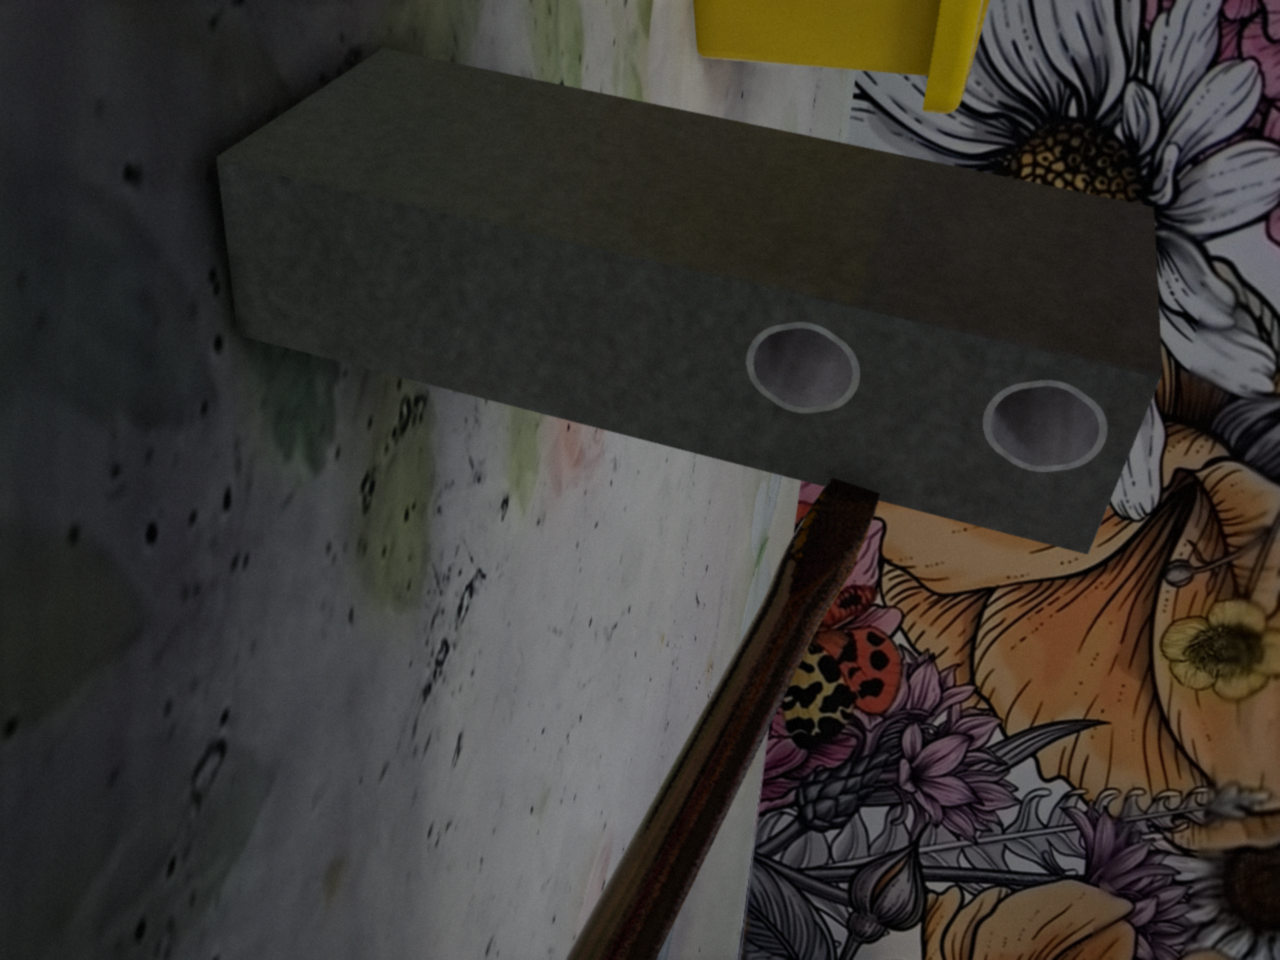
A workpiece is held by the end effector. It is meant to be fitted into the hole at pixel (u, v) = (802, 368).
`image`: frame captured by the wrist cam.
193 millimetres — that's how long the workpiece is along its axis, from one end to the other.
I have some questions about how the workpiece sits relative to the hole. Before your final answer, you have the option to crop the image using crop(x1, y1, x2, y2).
crop(670, 200, 1140, 670)
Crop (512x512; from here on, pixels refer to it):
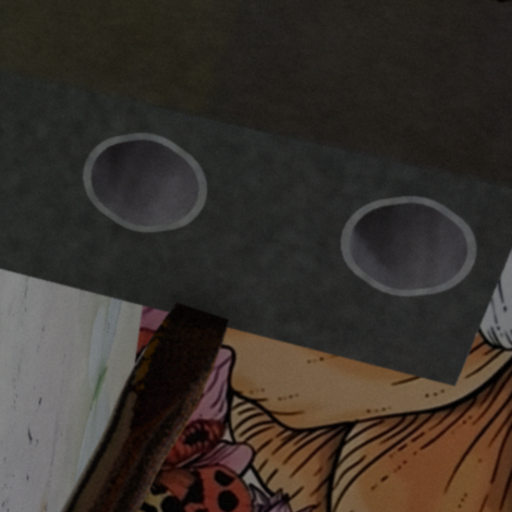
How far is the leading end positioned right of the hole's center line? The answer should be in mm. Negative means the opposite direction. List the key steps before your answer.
Leading end at [201, 314], hole at [144, 183]
Gap along the axis ≈ 16.4 mm
Pushed straight in, it lands at [228, 221]
Its miss has a component of 92.0 px right
Scale that way ≈ 10.08 px/mm
Offset = 92.0 / 10.08 = 9.1 mm
Final answer: 9.1
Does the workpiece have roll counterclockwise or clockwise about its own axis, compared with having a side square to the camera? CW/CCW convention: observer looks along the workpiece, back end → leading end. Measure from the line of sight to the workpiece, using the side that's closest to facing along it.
Counterclockwise
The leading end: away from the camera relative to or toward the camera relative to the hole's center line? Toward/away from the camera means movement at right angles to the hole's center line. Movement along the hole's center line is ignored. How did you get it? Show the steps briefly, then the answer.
Leading end at [201, 314], hole at [144, 183]
Gap along the axis ≈ 16.4 mm
Pushed straight in, it lands at [228, 221]
Its miss has a component of 9.5 px away from the camera
Scale that way ≈ 8.54 px/mm
Offset = 9.5 / 8.54 = 1.1 mm
Final answer: Away
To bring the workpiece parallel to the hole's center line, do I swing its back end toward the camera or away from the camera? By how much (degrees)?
Toward, 1 deg
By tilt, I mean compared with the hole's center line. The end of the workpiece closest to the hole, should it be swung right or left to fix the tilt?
It should be swung left.
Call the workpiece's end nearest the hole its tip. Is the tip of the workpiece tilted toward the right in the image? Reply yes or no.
yes
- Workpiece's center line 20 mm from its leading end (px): [130, 451]
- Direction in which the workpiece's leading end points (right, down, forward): [0.41, -0.54, 0.73]
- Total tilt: 7 deg
